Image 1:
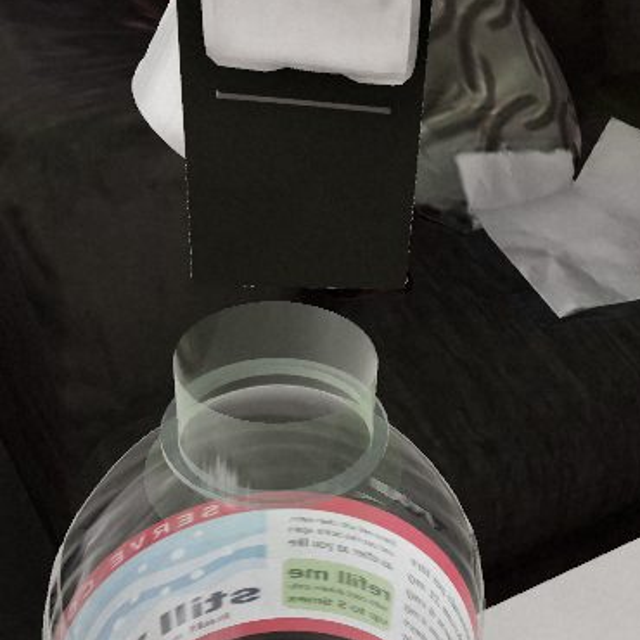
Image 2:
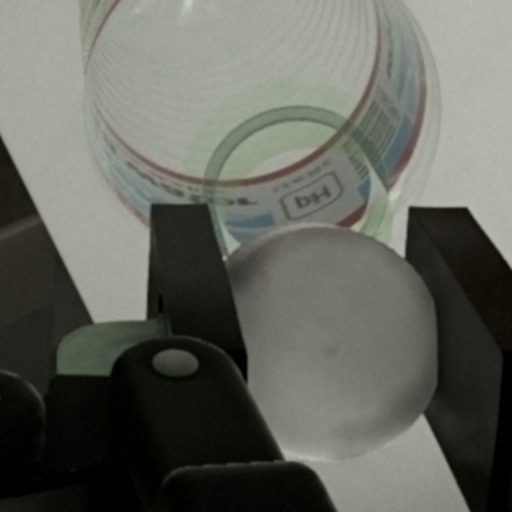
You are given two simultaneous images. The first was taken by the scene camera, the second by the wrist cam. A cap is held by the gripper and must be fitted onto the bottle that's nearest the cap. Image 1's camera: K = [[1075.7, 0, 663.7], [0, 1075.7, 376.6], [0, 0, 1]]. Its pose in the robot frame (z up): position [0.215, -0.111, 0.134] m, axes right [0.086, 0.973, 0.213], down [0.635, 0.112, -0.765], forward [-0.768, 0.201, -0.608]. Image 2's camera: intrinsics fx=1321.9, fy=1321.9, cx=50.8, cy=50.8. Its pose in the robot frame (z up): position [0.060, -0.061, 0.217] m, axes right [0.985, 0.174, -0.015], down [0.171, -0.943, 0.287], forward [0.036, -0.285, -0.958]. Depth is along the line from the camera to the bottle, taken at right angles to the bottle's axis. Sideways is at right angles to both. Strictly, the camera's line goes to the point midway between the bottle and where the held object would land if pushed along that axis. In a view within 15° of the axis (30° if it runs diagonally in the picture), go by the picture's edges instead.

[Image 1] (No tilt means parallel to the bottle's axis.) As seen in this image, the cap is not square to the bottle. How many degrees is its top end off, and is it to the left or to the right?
23 degrees, to the right

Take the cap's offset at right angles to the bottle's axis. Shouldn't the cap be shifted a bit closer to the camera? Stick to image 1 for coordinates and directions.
Yes

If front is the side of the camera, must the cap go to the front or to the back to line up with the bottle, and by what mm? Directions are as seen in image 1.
To the front, 5 mm.

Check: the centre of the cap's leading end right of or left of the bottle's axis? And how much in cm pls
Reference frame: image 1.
Left, 0.1 cm

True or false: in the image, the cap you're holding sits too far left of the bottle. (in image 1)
True
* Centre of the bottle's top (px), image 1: [278, 423]
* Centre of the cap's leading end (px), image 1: [261, 134]
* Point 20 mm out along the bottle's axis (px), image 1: [277, 299]
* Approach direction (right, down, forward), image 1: [-0.21, 0.76, 0.61]
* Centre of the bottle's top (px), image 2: [295, 196]
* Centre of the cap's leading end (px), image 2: [309, 334]
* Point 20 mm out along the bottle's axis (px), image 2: [319, 254]
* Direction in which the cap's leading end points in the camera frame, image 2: [0.00, 0.11, 0.99]
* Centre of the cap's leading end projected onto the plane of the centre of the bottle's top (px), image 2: [264, 206]
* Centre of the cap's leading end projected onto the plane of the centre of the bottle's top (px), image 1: [266, 401]

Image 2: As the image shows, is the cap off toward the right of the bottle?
No

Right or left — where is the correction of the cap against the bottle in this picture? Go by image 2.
Right
